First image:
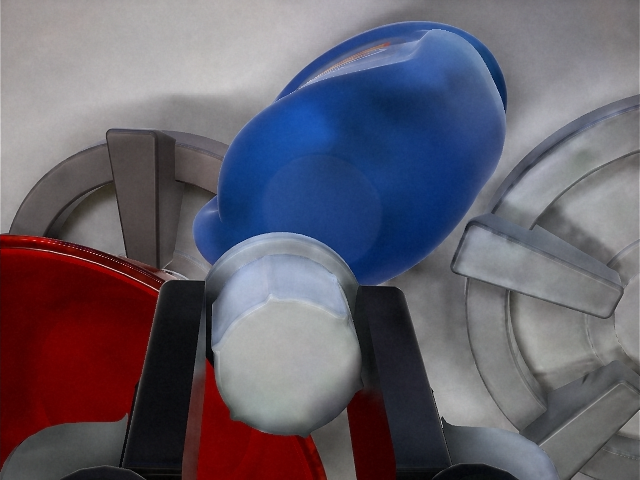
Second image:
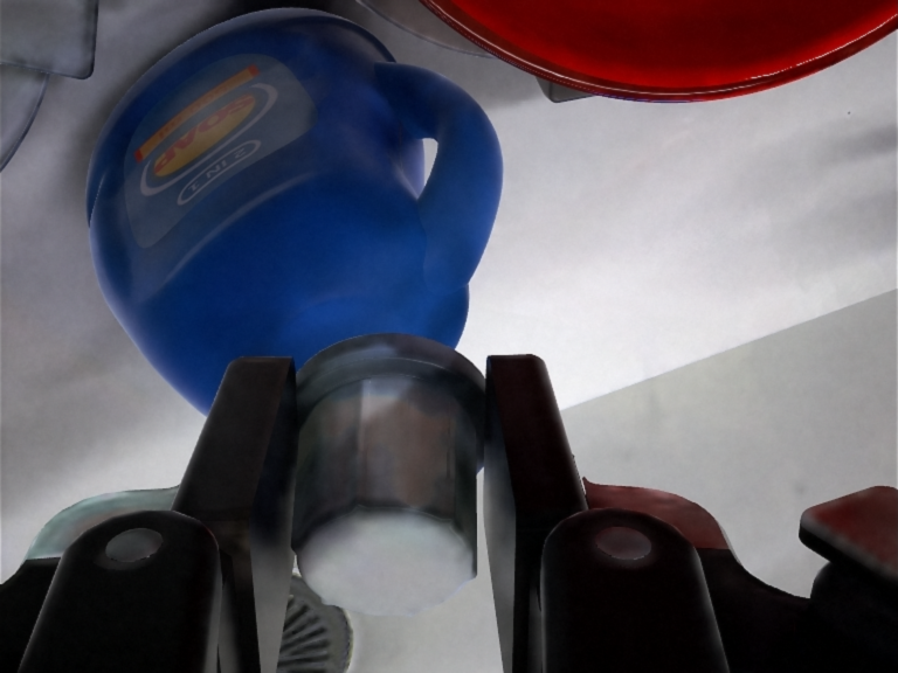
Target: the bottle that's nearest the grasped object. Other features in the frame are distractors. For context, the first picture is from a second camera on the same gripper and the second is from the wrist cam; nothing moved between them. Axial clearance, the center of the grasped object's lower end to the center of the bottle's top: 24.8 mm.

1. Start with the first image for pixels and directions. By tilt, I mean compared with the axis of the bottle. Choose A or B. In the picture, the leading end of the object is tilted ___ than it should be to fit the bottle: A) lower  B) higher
A
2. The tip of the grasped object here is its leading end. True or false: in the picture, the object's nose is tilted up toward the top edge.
False
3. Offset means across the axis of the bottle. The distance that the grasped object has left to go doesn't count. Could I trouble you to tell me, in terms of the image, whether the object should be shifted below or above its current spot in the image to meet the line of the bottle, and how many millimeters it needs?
Above, 8.2 mm
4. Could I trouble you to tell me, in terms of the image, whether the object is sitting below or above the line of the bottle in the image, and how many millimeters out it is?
Below, 8.2 mm
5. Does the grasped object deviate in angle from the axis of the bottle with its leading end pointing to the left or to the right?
Left
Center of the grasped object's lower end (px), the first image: (280,311)
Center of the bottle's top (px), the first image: (318,214)
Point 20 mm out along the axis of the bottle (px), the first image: (290,252)
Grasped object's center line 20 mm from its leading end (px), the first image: (287,358)
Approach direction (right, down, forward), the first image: [0.22, -0.34, 0.91]
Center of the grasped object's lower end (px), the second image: (390,410)
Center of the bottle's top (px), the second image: (343,365)
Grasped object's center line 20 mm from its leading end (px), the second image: (386,537)
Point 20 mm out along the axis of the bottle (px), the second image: (381,442)
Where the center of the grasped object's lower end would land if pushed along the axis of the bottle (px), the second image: (340,317)
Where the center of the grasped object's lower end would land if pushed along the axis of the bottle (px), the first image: (316,255)
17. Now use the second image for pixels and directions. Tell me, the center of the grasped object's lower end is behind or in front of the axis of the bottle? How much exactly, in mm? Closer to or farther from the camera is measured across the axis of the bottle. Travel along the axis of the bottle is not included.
In front, 7.7 mm
